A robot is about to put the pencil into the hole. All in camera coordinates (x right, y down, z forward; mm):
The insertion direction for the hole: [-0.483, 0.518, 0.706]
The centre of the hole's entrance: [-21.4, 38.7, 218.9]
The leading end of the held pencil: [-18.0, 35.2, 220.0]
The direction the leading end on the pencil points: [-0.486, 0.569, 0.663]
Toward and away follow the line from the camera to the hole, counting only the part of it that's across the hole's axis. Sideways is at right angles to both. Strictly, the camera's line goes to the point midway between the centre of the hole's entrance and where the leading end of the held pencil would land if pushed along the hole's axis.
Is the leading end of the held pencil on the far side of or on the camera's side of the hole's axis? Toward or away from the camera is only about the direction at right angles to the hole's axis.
far side

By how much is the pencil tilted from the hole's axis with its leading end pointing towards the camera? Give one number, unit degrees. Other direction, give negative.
3

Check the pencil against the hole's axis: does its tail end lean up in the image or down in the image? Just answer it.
up
